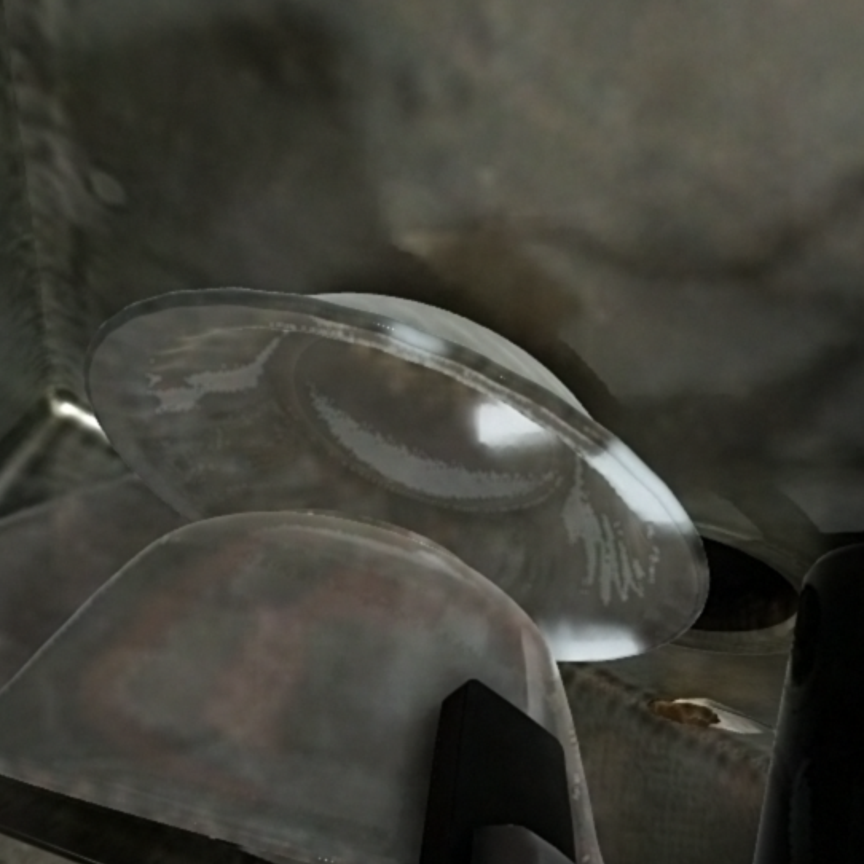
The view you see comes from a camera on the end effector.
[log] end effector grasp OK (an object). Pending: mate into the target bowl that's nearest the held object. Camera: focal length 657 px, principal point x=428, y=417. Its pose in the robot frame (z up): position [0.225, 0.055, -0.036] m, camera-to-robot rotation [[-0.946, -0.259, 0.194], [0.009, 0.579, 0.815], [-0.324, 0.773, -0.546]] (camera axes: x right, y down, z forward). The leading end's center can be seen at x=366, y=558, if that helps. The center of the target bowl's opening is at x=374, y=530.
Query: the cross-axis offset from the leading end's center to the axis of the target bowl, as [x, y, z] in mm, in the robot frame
[3.7, 11.1, 0.0]
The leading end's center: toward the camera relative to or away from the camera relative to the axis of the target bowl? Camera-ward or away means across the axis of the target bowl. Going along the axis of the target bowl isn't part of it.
Toward
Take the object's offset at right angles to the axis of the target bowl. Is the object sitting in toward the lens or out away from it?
in
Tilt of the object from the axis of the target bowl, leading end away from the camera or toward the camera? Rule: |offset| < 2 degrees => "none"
none
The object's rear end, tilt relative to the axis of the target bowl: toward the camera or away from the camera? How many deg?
Away, 1 degree
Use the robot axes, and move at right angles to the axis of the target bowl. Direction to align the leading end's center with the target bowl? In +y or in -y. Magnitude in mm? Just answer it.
+y, 11 mm
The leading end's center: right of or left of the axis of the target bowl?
Right
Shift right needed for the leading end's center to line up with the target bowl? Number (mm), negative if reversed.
-1
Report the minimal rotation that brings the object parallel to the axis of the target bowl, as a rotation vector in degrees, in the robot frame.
[3, 6, 0]
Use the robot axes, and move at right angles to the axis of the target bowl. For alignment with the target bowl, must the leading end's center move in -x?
No
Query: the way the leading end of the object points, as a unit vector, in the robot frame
[0.11, -0.04, -0.99]
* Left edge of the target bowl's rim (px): x=107, y=418
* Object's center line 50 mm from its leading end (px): x=308, y=760
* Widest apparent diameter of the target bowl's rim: 618 px
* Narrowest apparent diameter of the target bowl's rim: 255 px
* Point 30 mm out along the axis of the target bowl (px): x=334, y=626
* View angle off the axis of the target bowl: 68 degrees
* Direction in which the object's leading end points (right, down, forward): [0.22, -0.82, 0.53]
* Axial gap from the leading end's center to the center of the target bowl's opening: 13 mm
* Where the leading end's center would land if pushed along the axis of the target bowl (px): x=383, y=517
